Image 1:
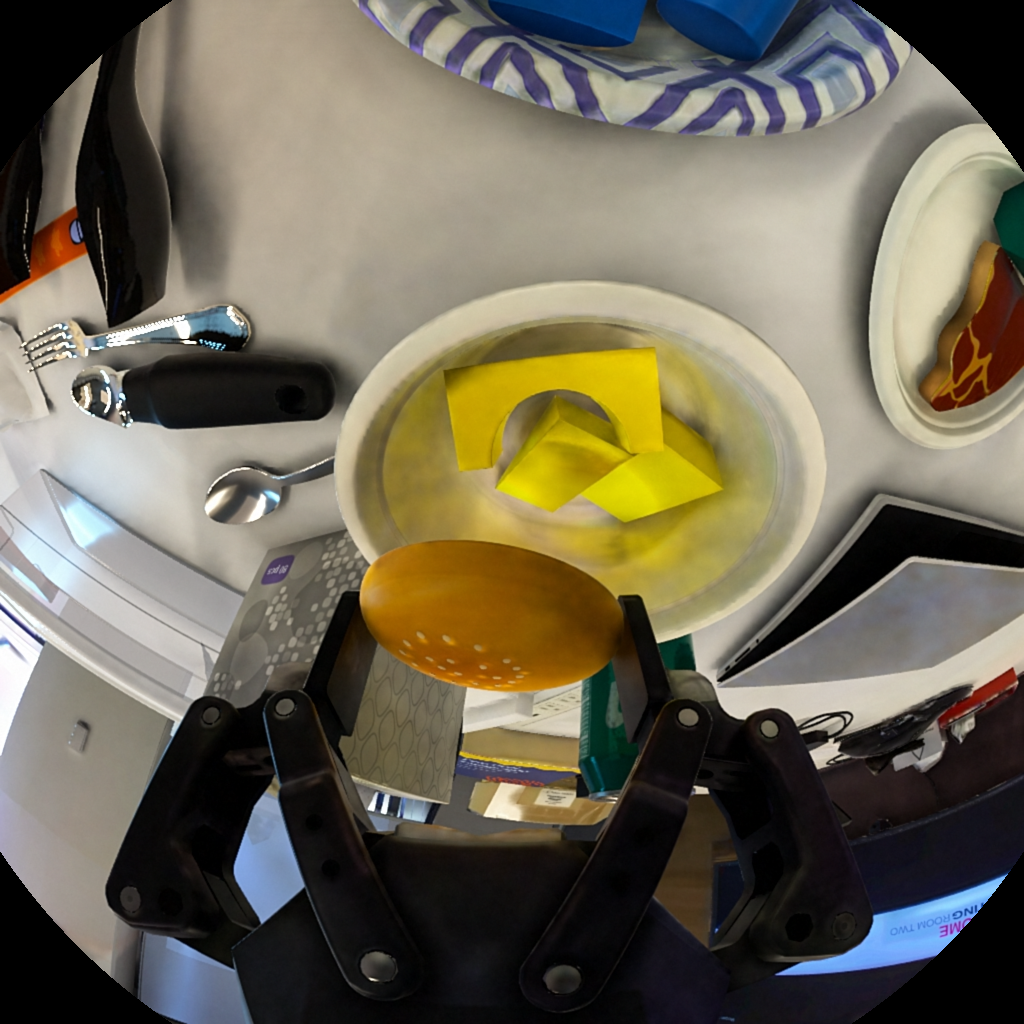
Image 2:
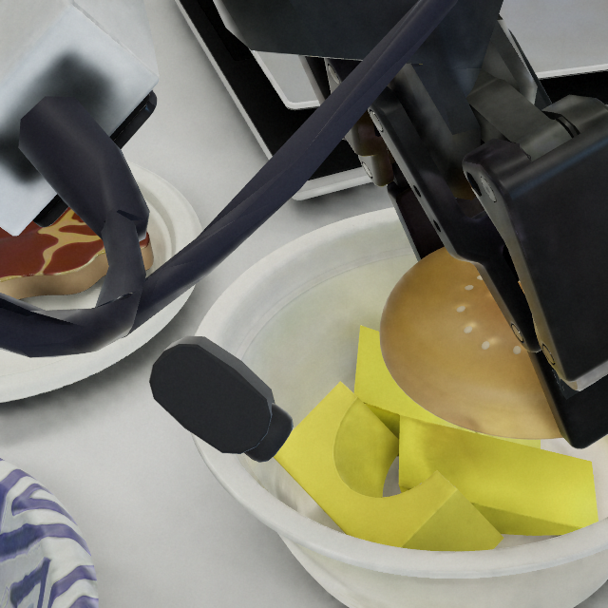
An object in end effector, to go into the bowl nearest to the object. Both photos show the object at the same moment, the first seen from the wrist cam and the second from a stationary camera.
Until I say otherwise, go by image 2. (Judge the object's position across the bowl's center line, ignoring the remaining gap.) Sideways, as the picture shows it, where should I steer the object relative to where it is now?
Further left
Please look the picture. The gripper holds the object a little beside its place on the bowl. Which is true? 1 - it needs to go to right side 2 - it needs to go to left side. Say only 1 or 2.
2
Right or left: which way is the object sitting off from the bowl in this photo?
right
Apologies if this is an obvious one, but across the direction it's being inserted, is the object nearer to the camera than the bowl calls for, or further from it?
nearer
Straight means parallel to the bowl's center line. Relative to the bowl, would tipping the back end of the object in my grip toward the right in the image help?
No
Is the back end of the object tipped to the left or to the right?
right
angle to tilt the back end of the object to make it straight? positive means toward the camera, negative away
+2°
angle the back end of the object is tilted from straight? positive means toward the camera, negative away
-2°
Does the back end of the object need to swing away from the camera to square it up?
No
